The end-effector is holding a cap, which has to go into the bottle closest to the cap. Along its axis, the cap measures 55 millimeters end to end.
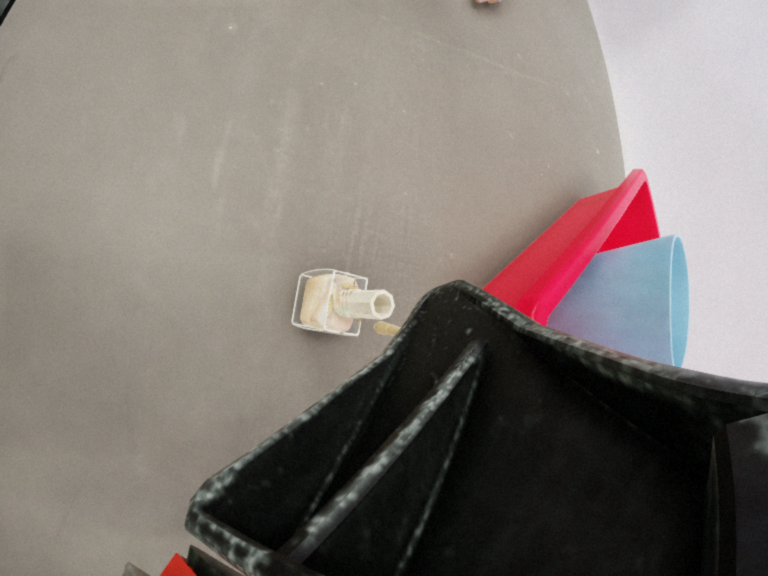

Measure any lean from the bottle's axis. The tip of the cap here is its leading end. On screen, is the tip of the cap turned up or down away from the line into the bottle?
up

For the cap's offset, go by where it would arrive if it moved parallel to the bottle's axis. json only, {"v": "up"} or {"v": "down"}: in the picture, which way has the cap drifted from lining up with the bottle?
{"v": "down"}

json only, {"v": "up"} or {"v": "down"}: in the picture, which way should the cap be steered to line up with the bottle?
{"v": "up"}

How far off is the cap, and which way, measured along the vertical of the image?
8.0 mm toward the bottom

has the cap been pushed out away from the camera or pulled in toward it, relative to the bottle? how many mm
pulled in toward the camera, 4.7 mm

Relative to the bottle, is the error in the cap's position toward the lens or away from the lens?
Toward the lens

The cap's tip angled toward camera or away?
away

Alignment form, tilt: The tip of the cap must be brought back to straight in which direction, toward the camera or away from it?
The tip must be brought back 4.6° toward the camera.
